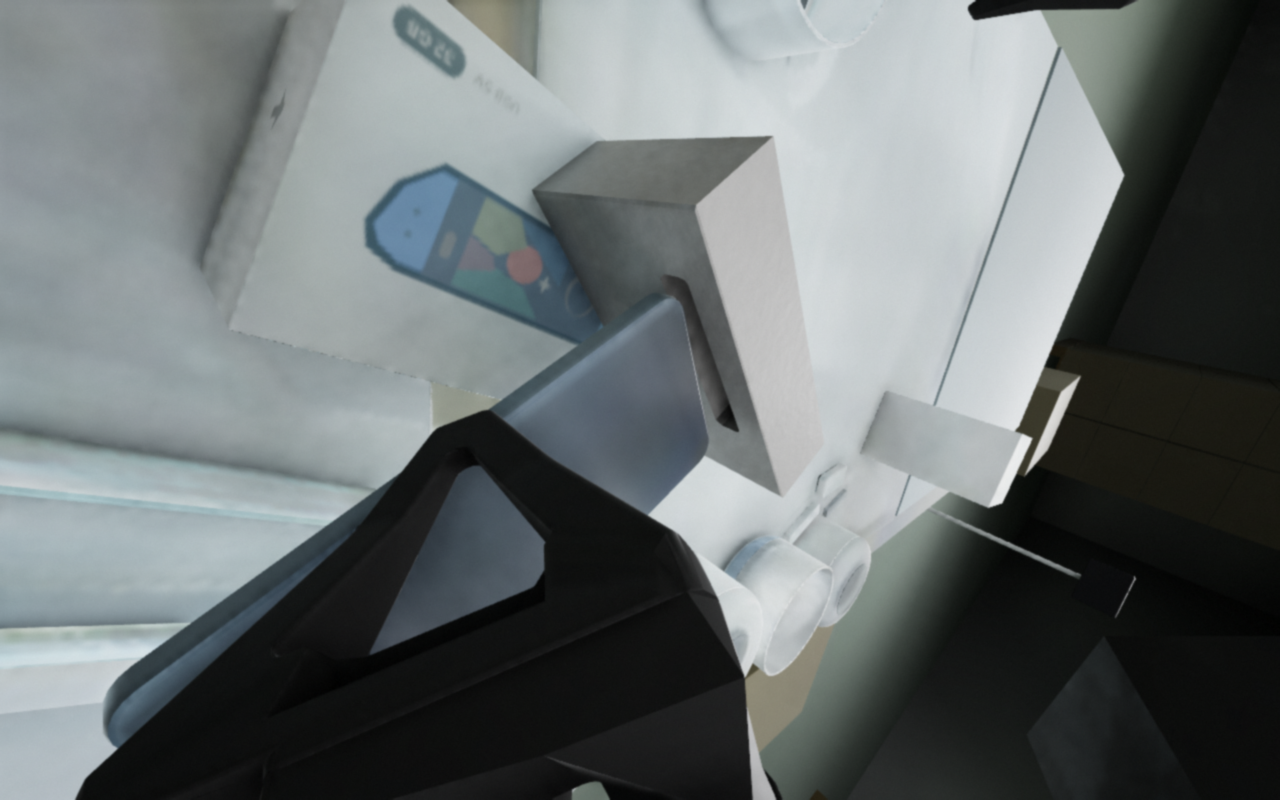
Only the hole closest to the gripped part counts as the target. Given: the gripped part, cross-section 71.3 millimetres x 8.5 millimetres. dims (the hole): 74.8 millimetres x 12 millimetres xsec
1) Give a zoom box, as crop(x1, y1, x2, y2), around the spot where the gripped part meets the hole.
crop(270, 90, 980, 800)
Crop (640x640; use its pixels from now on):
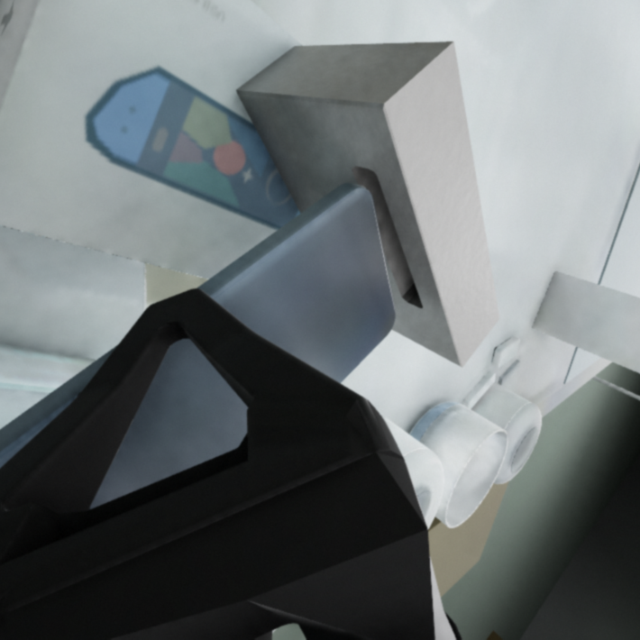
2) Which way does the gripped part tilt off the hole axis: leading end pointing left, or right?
Right
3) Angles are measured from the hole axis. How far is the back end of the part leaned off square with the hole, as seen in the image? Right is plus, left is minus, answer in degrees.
-5°
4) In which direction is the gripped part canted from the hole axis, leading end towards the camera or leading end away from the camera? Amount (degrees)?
Away, 9°
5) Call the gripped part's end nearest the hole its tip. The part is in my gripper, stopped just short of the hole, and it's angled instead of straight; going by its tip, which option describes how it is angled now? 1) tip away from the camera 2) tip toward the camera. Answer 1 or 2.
1
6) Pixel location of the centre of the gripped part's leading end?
(379, 257)
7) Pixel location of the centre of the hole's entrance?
(391, 246)
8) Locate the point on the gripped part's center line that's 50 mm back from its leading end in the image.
(285, 340)
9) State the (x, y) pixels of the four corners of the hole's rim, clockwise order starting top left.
(349, 164), (375, 170), (423, 310), (402, 300)
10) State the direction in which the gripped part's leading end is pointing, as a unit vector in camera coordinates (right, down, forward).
[0.68, -0.58, 0.45]
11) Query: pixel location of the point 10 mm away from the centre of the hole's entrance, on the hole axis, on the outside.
(375, 263)
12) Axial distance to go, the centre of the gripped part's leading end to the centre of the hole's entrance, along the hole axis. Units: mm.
6.8 mm
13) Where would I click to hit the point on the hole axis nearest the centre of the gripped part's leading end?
(380, 257)
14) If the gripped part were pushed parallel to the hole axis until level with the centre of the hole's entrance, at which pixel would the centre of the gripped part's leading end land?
(390, 245)
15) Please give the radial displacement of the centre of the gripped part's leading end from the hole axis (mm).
0.5 mm
